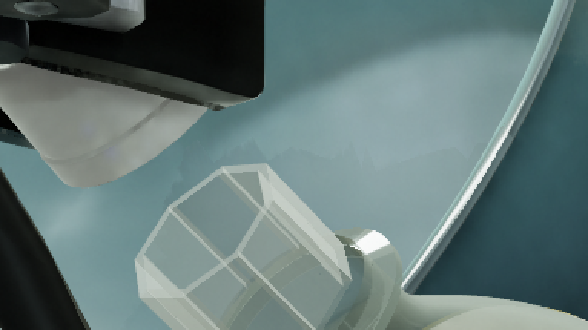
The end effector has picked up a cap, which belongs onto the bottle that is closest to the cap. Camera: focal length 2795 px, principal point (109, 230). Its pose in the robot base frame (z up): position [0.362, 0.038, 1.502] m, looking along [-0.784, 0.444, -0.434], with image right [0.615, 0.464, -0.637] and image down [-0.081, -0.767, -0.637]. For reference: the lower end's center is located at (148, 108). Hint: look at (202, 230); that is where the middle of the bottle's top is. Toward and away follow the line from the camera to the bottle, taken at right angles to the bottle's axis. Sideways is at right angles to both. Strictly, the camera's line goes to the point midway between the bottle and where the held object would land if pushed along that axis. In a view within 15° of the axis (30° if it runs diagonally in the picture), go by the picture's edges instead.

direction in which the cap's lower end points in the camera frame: [0.61, 0.69, 0.39]
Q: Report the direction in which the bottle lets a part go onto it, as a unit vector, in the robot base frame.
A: [0.00, 0.00, -1.00]
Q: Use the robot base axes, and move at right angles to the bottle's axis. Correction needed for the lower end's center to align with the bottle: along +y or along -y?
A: -y
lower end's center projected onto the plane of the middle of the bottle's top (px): (219, 183)
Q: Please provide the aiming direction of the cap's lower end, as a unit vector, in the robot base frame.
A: [0.01, -0.07, -1.00]
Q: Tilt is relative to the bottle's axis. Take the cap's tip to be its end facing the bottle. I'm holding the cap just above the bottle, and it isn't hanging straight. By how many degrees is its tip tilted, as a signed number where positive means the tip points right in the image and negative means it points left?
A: -3°
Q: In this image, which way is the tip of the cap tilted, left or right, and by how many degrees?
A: Left, 3 degrees
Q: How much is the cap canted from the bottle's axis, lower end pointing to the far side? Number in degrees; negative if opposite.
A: -3
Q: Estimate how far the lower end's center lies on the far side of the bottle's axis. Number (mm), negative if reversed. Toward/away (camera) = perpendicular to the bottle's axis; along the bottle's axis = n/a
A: 6.3
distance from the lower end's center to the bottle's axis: 8.7 mm
